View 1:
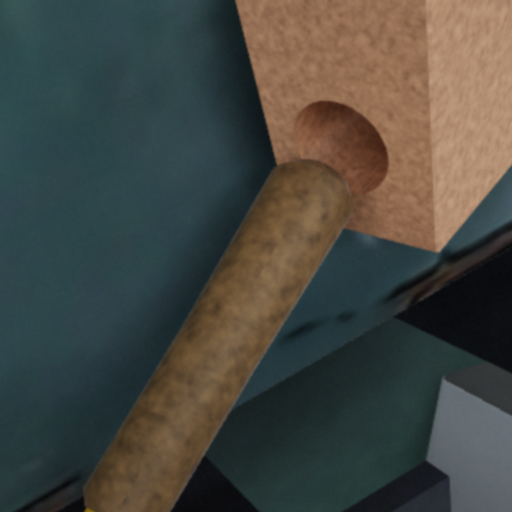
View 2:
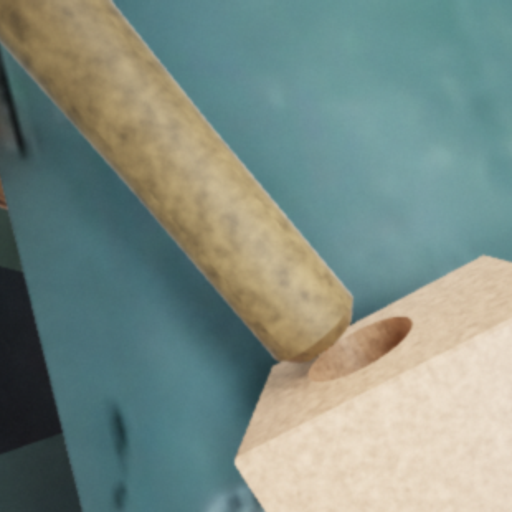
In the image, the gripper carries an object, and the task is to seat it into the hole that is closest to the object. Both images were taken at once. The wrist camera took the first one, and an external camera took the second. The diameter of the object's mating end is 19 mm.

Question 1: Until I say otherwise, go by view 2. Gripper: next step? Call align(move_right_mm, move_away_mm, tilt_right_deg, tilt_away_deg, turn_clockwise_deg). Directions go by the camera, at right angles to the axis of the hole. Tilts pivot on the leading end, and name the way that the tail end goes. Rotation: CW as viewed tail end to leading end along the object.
align(5.0, -4.0, 10, 4, 0)
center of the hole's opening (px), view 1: x=339, y=149
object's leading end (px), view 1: x=317, y=182
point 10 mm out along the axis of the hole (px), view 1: x=308, y=183
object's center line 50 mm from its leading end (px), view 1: x=197, y=384
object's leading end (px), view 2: x=323, y=337
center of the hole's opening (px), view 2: x=359, y=347
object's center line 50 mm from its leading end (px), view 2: x=135, y=116
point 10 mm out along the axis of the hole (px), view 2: x=333, y=300
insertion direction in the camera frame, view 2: [0.48, 0.86, 0.16]
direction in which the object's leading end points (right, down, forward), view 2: [0.62, 0.75, 0.24]
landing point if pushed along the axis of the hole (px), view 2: x=333, y=354
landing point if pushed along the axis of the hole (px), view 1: x=329, y=169
